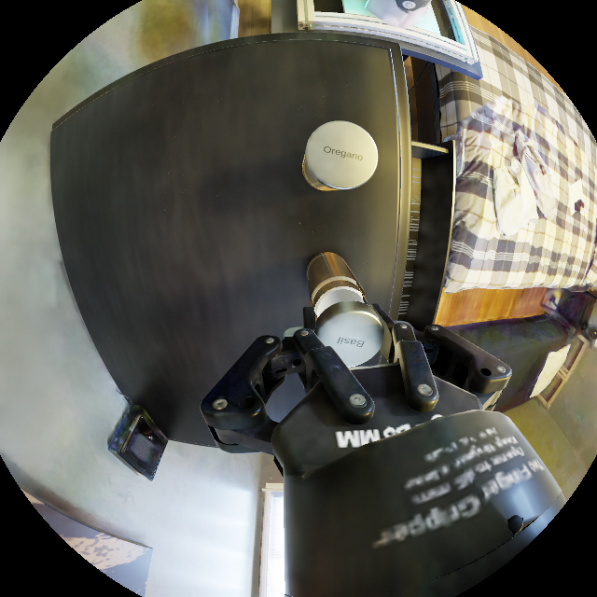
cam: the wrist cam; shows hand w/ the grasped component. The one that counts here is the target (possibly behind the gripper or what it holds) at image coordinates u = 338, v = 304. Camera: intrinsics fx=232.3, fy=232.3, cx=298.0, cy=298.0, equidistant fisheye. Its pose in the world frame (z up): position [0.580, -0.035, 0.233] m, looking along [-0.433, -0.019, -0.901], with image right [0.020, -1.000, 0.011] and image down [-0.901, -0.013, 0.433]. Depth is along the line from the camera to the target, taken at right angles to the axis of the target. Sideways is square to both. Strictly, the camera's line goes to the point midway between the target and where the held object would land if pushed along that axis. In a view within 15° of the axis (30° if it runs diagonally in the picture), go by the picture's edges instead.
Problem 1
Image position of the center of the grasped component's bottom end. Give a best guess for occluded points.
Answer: [346, 329]
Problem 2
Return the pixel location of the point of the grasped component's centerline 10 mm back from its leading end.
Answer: [349, 338]
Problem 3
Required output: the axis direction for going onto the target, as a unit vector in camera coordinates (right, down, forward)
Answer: [-0.01, -0.43, 0.90]
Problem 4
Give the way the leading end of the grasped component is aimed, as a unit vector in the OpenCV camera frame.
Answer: [-0.01, -0.45, 0.89]
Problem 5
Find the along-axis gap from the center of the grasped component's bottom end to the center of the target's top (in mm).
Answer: 29 mm
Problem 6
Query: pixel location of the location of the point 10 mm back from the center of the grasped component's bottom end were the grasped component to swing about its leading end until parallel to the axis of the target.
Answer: [349, 338]
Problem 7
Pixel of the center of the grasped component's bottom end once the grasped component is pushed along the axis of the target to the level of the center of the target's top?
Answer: [339, 308]
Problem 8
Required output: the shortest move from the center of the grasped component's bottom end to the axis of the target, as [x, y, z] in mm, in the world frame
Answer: [3.9, 1.0, 0.0]
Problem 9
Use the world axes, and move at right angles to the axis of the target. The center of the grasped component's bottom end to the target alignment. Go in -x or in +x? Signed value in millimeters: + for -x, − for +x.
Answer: -4
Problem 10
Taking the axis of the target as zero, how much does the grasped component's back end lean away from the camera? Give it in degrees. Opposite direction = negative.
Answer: 1
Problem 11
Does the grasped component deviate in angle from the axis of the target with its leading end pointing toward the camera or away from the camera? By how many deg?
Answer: Toward, 1 deg
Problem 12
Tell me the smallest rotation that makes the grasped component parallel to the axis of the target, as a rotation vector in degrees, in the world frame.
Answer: [0, 1, 0]
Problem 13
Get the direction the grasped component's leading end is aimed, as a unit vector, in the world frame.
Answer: [0.02, 0.00, -1.00]
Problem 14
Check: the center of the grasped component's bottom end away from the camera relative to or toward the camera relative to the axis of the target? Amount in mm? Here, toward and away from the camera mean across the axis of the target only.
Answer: Away, 4 mm
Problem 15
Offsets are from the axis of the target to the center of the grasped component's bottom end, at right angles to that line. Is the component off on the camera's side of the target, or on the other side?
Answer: the other side
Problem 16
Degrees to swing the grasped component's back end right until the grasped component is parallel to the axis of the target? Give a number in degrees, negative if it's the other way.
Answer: 0
